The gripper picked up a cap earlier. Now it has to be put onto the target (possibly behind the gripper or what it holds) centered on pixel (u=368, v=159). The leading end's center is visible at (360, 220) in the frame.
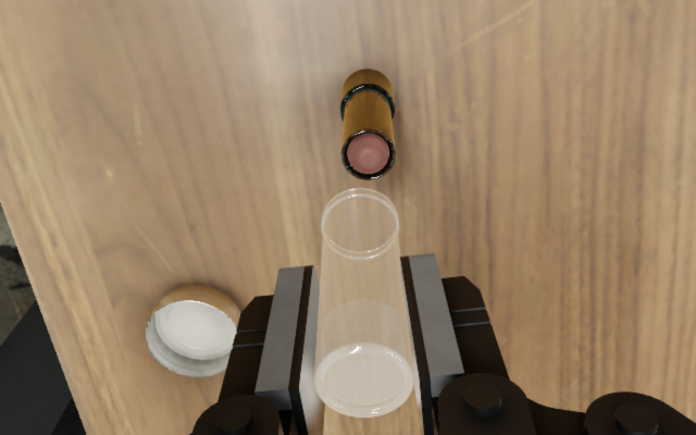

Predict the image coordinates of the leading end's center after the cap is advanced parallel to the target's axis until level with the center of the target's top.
(360, 174)
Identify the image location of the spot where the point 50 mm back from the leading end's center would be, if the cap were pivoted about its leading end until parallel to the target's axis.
(358, 355)
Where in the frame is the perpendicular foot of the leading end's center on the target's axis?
(369, 204)
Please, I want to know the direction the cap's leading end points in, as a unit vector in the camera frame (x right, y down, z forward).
[0.00, -0.52, 0.85]
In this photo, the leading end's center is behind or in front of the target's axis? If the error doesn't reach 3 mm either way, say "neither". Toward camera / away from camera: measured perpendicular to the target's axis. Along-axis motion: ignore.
Behind
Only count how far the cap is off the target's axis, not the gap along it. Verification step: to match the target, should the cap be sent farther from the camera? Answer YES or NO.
NO
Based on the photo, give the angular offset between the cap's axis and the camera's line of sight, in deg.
31.9°
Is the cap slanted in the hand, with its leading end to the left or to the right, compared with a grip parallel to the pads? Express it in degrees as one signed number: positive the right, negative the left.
+0.6
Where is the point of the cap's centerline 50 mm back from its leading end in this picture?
(364, 373)
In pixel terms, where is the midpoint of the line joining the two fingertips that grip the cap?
(362, 320)
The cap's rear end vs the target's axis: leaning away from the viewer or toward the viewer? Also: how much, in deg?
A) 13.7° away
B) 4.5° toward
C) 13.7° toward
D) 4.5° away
D
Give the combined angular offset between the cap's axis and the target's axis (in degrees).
4.6°
